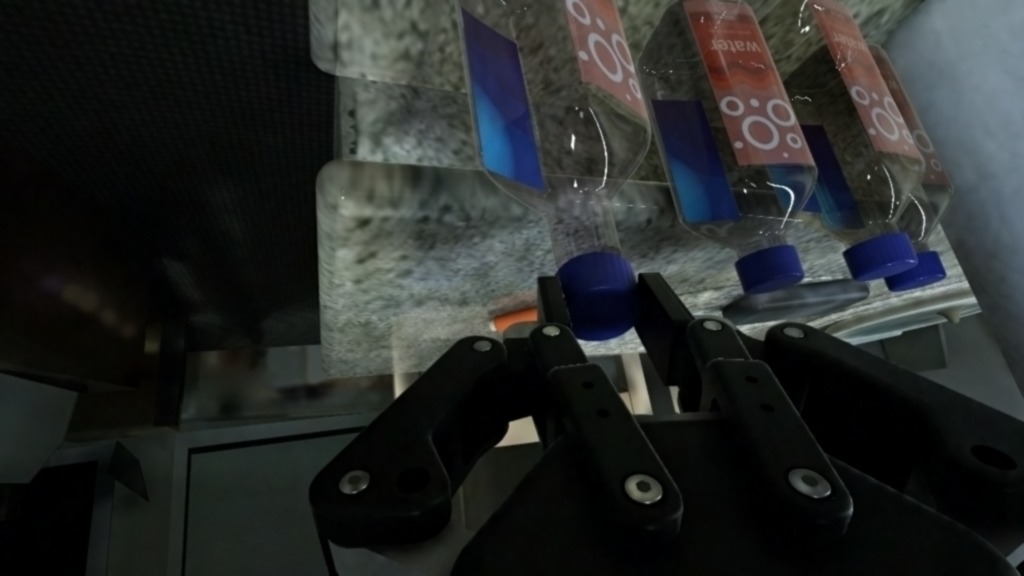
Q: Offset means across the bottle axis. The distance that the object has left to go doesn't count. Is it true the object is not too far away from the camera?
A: Yes
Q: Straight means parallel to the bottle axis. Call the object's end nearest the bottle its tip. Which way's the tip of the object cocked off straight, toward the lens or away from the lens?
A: Away
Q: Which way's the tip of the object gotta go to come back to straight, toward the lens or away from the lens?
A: Toward
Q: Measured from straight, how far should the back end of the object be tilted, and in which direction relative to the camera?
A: 28°, away from the camera
